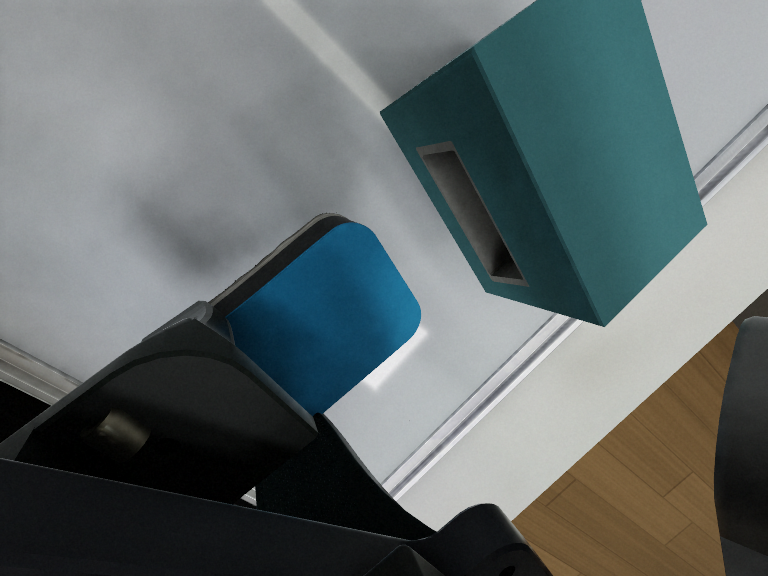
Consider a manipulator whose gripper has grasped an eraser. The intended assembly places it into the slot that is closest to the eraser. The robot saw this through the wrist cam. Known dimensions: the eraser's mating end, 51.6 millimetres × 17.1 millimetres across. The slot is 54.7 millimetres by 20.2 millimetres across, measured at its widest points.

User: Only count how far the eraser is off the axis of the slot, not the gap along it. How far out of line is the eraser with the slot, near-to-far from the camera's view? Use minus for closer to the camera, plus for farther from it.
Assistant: +1.7 mm
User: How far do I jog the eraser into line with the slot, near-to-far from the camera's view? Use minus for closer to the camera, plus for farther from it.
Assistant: -1.7 mm
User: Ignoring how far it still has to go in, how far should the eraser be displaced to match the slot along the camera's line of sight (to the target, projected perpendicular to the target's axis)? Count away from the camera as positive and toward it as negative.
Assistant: -1.7 mm
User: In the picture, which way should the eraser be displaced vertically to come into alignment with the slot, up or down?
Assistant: Down
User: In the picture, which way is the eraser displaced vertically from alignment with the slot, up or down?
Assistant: Up
